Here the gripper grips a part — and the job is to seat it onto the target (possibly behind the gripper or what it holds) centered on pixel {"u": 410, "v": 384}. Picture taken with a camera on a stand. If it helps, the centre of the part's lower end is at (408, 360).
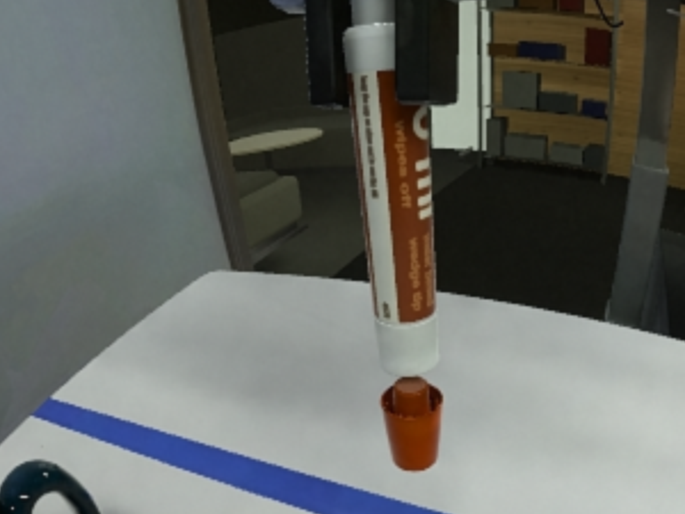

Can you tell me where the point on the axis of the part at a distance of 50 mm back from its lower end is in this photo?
(395, 193)

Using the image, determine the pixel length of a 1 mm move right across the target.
3.5

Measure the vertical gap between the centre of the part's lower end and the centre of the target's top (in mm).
2.4 mm

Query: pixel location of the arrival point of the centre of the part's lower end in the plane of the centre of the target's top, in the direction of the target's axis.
(409, 367)

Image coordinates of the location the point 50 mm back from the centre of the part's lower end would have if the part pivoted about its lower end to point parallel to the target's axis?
(399, 193)

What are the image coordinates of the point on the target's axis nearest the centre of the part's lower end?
(410, 377)

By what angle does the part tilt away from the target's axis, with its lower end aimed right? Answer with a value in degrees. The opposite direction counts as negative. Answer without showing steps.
1.1

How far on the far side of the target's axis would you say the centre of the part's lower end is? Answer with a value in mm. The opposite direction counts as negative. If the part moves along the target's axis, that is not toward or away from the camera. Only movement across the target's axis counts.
8.5

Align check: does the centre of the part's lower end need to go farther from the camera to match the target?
No
